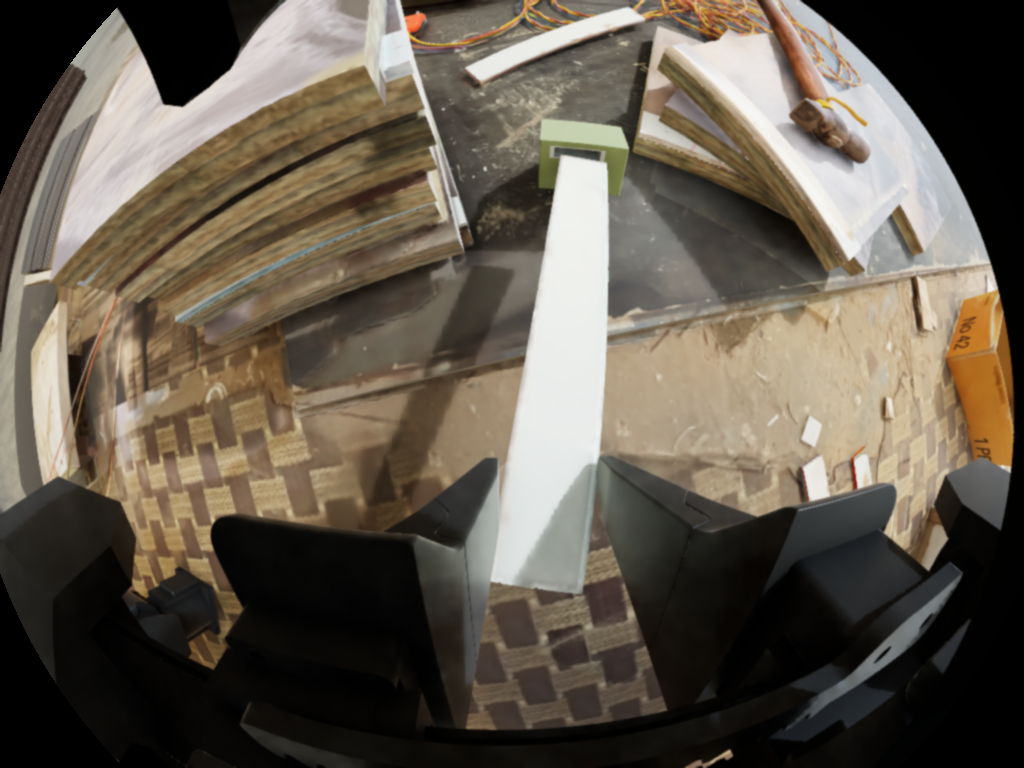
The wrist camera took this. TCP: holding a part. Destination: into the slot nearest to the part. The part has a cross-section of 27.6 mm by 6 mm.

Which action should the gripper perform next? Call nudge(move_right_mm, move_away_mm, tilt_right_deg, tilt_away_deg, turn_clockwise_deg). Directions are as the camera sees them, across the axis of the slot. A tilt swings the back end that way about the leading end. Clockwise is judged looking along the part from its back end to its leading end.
nudge(-2.8, -0.4, 5, 0, -3)
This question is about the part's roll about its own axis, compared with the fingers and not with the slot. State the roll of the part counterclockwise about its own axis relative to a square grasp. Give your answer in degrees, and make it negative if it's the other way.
-1.3
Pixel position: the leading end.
x=583, y=162
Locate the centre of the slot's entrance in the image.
x=577, y=154
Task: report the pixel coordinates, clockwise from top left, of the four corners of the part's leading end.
x=560, y=154, x=606, y=162, x=604, y=170, x=559, y=162
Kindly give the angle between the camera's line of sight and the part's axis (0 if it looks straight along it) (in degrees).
28.1°
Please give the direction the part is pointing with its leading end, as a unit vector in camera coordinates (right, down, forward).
[0.17, -0.88, 0.45]
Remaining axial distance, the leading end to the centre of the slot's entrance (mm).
11.7 mm
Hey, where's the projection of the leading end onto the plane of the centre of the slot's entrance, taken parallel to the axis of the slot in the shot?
x=582, y=154
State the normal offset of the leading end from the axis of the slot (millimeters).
2.8 mm
